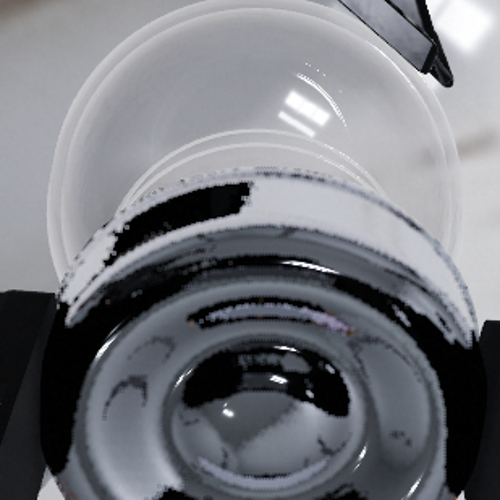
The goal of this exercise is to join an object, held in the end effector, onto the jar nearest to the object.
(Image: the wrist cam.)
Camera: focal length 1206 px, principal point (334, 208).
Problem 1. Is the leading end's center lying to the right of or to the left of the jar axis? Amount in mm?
1.0 mm right

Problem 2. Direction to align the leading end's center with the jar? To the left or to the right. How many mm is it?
1.0 mm left

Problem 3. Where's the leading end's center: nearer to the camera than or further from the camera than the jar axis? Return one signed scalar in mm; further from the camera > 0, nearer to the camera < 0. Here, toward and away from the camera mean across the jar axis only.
-7.8

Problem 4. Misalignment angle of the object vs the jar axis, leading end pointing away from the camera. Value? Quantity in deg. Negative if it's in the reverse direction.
-7.2

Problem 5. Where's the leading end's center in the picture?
(264, 359)

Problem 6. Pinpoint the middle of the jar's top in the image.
(257, 311)

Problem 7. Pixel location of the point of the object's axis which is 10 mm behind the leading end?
(264, 408)

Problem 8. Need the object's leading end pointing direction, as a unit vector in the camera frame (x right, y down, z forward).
[-0.05, -0.45, 0.89]

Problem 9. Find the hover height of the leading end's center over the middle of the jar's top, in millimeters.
31.6

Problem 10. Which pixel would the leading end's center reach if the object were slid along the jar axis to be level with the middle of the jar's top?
(264, 262)
